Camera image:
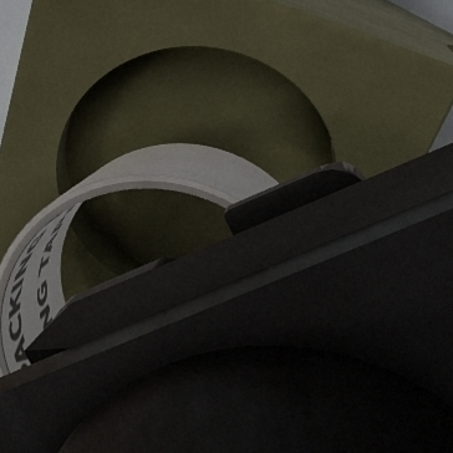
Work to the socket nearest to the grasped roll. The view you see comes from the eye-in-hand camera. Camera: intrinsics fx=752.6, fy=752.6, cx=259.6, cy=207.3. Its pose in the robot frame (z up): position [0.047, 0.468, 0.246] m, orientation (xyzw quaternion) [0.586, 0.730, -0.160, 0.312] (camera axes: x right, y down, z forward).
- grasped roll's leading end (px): x=184, y=278
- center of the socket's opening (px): x=197, y=183
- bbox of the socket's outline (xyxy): [56, 46, 336, 298]
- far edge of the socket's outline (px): x=186, y=298
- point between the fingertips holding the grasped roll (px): x=301, y=275
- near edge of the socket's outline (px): x=211, y=47
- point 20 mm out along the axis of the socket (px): x=194, y=215
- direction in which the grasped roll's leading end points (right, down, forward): [0.06, -0.24, 0.97]
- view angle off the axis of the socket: 26.2°
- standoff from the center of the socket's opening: 1.15 cm
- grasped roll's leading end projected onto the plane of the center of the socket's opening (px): x=186, y=258
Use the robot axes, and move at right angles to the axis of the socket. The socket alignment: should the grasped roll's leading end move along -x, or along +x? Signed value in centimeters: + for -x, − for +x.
+2.63
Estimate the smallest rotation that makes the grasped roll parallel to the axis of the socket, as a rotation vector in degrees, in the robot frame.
[-7, 11, -8]
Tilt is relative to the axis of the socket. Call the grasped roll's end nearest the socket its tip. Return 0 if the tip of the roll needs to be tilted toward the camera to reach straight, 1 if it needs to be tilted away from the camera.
0
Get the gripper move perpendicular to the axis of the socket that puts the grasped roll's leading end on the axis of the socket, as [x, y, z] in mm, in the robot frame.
[-26.3, 4.7, 3.1]
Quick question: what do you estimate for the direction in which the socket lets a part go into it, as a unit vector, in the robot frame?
[-0.21, -0.68, -0.71]
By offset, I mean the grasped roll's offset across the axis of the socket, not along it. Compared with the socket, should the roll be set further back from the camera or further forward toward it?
Further forward
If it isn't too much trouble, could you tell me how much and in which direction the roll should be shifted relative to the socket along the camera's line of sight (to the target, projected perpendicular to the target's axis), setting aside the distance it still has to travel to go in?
26.9 mm toward the camera
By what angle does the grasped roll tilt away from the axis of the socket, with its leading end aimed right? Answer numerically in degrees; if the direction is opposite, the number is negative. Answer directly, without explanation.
+7.0
